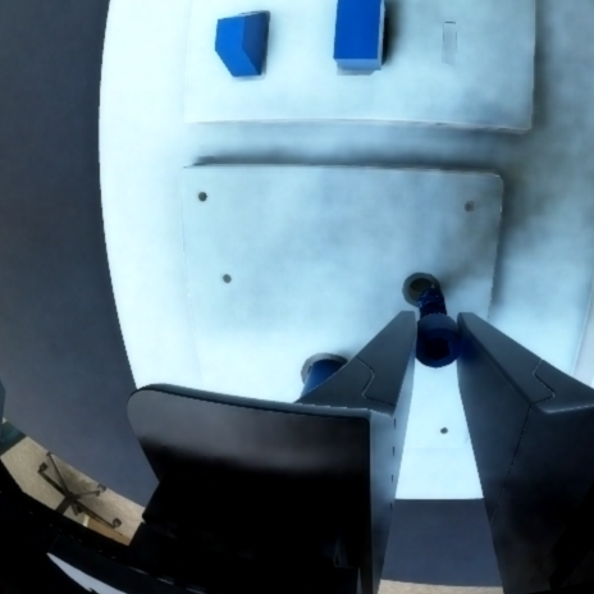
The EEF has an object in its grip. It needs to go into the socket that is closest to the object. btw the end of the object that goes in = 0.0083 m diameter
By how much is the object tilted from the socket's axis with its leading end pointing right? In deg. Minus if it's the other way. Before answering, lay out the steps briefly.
Leading end at (431, 298)
20 mm back along its center line: (435, 332)
If it were straight, that would be at (435, 326)
The difference has a component of 1.0 px left
At about 3.61 px/mm, that's 1.0 / 3.61 = 0.3 mm
Its back end leans asin(0.3 / 20) = 1° that way, so its leading end points right
Answer: 1
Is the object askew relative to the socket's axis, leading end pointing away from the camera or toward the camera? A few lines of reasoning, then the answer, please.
Leading end at (431, 298)
20 mm back along its center line: (435, 332)
If it were straight, that would be at (435, 326)
The difference has a component of 5.9 px away from the camera
At about 3.18 px/mm, that's 5.9 / 3.18 = 1.9 mm
Its back end leans asin(1.9 / 20) = 5° that way, so its leading end points toward the camera
Answer: Toward
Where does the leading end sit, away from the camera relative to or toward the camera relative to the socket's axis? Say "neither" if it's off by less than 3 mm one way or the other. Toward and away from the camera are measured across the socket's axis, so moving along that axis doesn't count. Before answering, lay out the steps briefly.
Leading end at (431, 298), socket at (421, 290)
Gap along the axis ≈ 4.5 mm
Pushed straight in, it lands at (430, 293)
Its miss has a component of 4.6 px away from the camera
Scale that way ≈ 2.78 px/mm
Offset = 4.6 / 2.78 = 1.7 mm
Answer: neither
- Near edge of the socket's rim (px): (419, 278)
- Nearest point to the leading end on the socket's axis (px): (422, 295)
